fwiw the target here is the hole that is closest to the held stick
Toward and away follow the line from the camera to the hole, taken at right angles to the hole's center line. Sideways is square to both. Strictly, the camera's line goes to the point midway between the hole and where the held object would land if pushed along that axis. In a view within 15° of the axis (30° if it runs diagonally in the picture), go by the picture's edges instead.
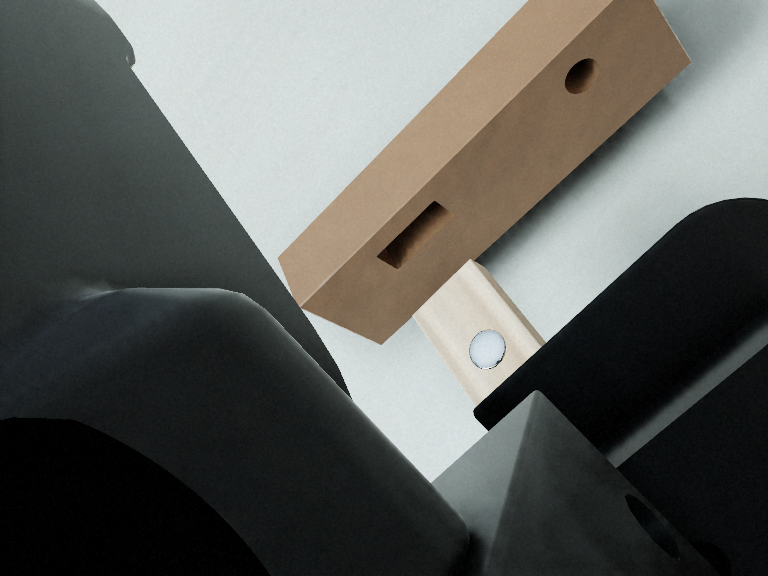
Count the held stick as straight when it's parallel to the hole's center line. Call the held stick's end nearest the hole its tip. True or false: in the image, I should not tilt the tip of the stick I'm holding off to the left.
True

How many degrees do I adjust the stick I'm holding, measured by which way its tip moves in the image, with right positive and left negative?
5°

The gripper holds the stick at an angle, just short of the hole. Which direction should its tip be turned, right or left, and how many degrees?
Right, 5 degrees

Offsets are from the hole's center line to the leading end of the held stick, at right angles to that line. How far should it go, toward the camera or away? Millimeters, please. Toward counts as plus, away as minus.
-2.0 mm

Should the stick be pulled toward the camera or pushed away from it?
pushed

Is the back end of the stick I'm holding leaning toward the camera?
No.

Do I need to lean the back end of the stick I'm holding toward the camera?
Yes.

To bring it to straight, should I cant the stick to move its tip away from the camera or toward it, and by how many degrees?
Tip away from the camera, 7°
